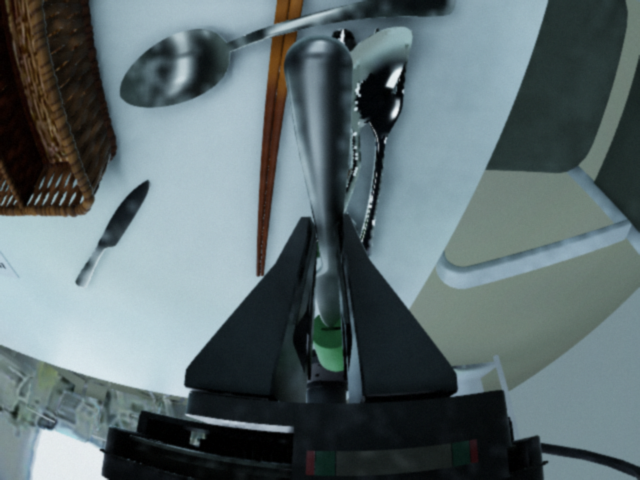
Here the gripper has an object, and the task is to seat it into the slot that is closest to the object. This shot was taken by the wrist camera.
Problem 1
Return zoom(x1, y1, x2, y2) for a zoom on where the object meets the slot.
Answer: zoom(290, 260, 390, 360)
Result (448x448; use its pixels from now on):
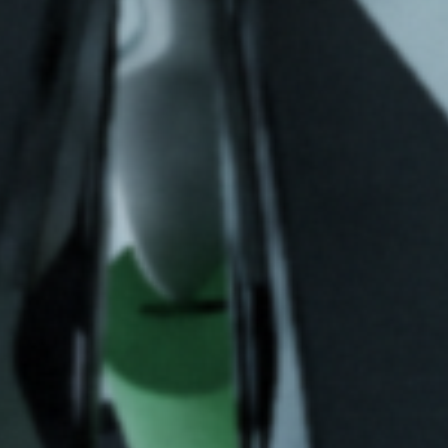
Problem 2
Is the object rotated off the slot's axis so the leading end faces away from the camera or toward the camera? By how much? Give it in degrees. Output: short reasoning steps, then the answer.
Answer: If it were straight, the object would be seen about 29° from end-on
It's seen about 16° from end-on
Its tail end leans 29 - 16 = 13° toward the camera, so its leading end points away from the camera
Answer: away, 13°
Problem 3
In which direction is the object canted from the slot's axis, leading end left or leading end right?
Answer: left
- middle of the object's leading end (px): [184, 299]
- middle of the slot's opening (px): [187, 308]
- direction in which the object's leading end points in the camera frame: [0.06, 0.53, 0.85]
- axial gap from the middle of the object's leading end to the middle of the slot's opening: 3.3 mm
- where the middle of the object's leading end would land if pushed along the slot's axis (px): [186, 308]
